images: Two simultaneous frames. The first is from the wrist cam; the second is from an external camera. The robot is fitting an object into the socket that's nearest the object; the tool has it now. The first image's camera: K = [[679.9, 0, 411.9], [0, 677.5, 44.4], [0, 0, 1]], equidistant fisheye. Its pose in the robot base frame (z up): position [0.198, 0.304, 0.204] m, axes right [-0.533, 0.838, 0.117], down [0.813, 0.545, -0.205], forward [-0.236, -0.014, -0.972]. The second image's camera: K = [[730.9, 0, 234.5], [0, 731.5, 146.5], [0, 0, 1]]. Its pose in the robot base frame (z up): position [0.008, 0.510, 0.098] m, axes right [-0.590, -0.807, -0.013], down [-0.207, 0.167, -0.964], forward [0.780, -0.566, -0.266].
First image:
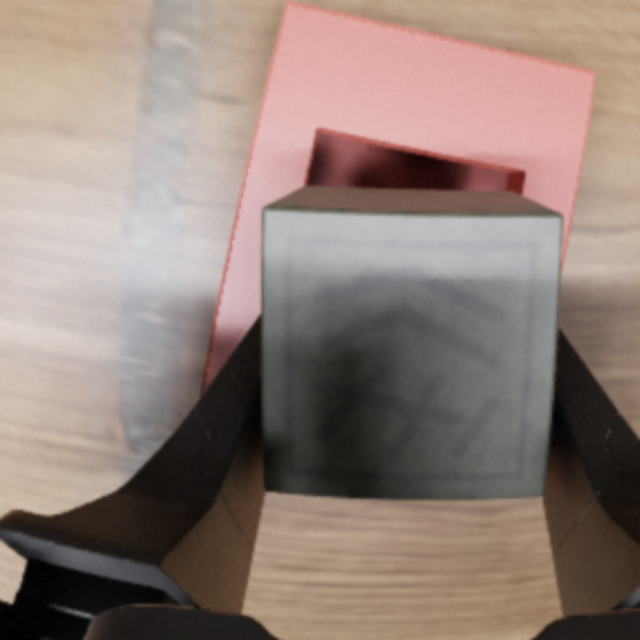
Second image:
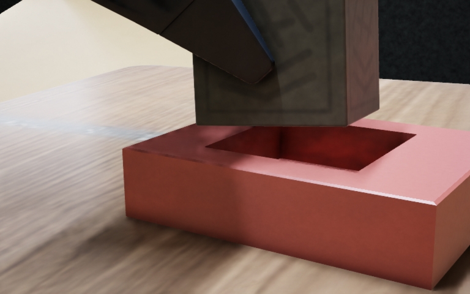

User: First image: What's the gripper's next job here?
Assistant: Swing the object's back end 5.7 deg right and 4.1 deg up in the image, pivoting on its leading end. Twist it 10.4 deg clockwise, as seen from its back end. Shift the object 8.3 mm up in the image. Then slide it straight in.
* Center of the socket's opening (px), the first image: [399, 262]
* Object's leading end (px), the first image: [406, 299]
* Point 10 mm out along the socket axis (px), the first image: [404, 267]
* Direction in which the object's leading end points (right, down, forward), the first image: [-0.02, 0.14, 0.99]
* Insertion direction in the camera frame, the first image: [-0.12, 0.21, 0.97]
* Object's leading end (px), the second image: [291, 117]
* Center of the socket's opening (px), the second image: [313, 140]
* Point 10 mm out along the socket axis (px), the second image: [313, 114]
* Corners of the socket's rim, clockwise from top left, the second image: [203, 146], [280, 116], [417, 134], [356, 172]
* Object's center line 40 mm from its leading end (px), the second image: [288, 9]
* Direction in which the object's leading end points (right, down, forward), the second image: [0.04, 0.99, 0.15]
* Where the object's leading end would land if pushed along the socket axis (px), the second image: [291, 139]
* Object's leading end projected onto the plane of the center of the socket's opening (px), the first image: [402, 293]
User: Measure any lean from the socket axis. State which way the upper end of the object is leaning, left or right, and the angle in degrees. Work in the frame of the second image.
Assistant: Left, 2.4 degrees
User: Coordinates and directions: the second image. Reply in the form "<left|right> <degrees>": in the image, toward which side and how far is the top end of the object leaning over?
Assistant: left 2.4
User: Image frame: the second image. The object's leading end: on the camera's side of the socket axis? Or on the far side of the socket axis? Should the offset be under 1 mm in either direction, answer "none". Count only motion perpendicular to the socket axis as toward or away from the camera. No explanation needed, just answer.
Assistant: Far side
